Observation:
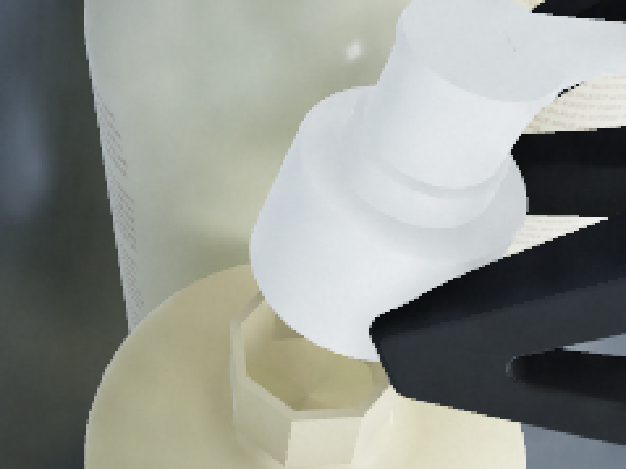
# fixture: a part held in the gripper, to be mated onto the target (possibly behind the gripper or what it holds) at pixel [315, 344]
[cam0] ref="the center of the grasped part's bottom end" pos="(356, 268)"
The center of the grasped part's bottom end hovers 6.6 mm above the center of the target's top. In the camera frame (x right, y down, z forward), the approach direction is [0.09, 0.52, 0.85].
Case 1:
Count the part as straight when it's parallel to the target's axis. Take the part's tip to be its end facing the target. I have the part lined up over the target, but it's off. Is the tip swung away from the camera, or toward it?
Toward the camera.
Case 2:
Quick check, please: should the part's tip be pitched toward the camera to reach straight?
No
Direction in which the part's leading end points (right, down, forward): [-0.15, 0.57, 0.81]
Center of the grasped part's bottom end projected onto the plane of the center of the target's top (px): (351, 293)
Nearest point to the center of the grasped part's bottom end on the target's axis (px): (319, 320)
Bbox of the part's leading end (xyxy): [250, 185, 461, 360]
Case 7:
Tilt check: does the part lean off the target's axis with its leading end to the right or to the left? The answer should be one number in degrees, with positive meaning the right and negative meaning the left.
-12
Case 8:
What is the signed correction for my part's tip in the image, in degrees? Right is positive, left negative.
12°
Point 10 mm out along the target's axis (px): (321, 306)
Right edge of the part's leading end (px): (461, 300)
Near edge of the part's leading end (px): (345, 355)
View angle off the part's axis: 43 degrees
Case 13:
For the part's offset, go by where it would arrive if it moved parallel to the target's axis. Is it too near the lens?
No
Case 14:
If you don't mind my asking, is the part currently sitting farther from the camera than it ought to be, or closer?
farther
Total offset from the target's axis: 10 mm
